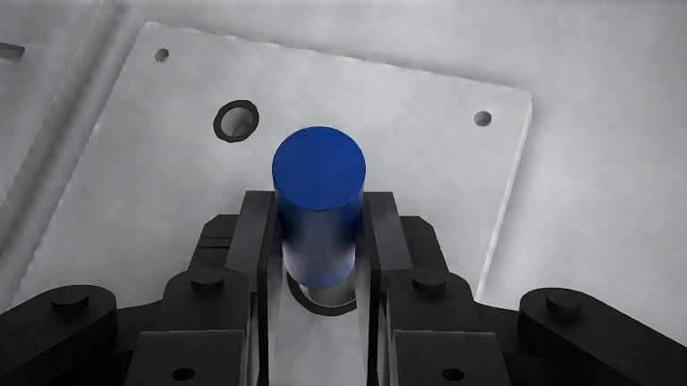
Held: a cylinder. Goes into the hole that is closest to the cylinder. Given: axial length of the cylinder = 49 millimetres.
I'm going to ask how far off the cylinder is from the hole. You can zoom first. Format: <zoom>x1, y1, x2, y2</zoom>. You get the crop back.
<zoom>150, 70, 420, 340</zoom>
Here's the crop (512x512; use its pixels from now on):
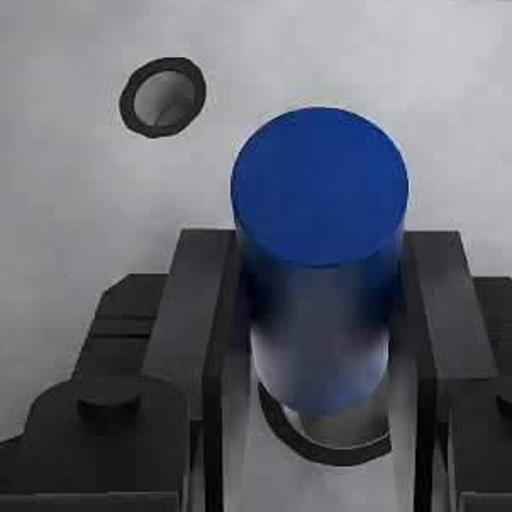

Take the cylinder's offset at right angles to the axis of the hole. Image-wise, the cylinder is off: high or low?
High

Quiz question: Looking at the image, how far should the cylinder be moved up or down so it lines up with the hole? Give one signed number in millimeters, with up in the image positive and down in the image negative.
-1.9 mm
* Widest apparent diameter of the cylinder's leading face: 134 px
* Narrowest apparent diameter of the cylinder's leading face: 127 px
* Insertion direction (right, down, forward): [0.21, 0.39, 0.90]
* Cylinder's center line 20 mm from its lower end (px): (320, 294)
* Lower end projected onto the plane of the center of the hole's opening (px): (331, 366)

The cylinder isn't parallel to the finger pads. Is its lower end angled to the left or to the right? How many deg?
0°

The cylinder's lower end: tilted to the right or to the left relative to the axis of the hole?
Left

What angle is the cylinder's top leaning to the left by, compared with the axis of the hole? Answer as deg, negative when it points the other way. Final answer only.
-13
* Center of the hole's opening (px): (347, 380)
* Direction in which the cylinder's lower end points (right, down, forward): [-0.03, 0.38, 0.93]
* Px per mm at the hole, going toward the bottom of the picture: 7.8

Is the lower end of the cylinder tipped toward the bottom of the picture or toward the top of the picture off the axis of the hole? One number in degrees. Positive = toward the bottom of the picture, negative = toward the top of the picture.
-1

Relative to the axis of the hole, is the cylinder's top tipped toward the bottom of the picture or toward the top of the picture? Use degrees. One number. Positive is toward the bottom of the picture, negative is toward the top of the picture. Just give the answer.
1
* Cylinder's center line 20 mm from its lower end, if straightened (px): (276, 292)
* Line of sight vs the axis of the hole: 22°

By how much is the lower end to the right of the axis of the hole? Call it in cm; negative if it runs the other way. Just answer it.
-0.21

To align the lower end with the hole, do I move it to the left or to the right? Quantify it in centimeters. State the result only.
0.21 cm right
